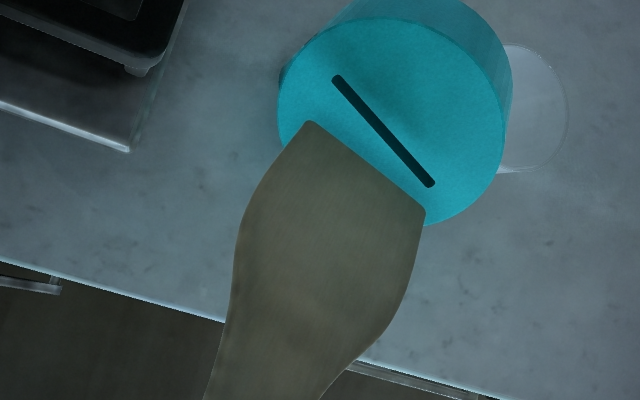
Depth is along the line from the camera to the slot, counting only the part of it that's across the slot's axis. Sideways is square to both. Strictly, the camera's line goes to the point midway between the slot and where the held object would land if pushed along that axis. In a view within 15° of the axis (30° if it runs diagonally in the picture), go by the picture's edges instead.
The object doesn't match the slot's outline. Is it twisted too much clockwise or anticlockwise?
anticlockwise

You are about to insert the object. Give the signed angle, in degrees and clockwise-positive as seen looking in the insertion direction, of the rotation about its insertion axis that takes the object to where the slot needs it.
+10°

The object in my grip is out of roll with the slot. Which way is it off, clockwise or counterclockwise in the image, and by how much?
Counterclockwise, by 10°.

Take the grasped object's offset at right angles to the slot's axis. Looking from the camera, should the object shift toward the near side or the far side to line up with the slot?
Near side
